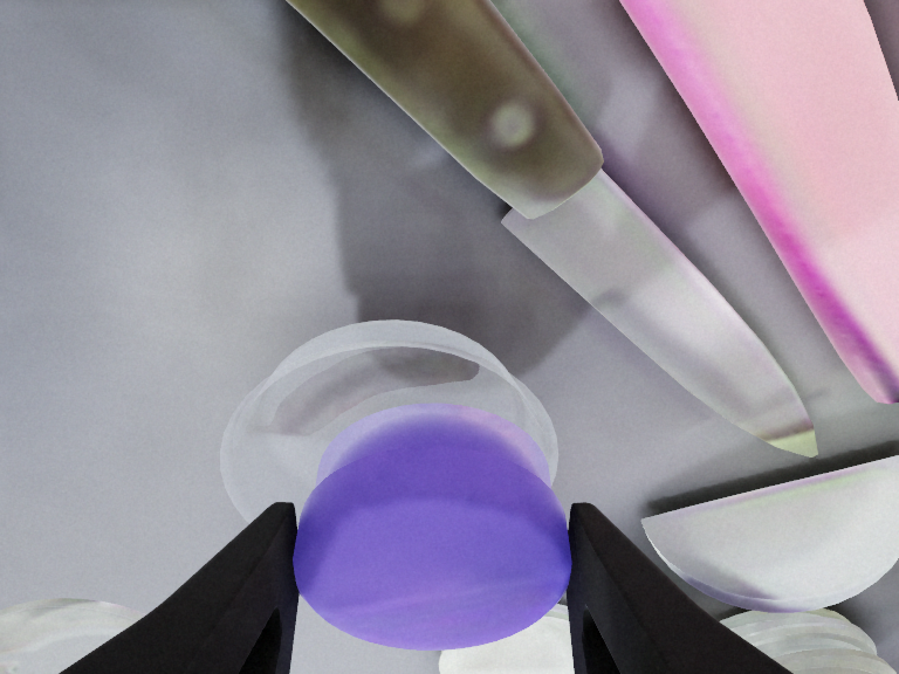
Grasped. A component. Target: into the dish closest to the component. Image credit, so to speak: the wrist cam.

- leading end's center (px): [433, 483]
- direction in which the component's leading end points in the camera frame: [0.00, -0.65, 0.76]
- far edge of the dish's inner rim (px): [396, 566]
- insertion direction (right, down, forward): [-0.06, -0.62, 0.79]
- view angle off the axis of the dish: 48°
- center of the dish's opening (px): [391, 470]
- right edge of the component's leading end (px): [549, 484]
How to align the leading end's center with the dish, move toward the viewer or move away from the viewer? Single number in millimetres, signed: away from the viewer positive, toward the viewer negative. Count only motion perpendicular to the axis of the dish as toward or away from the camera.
+8.3
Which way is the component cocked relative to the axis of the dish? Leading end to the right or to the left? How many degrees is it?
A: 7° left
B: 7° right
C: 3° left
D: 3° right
D
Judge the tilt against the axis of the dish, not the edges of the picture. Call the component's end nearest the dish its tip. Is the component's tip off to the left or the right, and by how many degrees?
The right, 3°
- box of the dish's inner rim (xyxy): [230, 348, 548, 566]
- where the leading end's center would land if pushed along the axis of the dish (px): [430, 435]
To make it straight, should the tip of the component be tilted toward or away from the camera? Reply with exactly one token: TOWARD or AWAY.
AWAY
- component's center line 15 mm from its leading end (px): [432, 563]
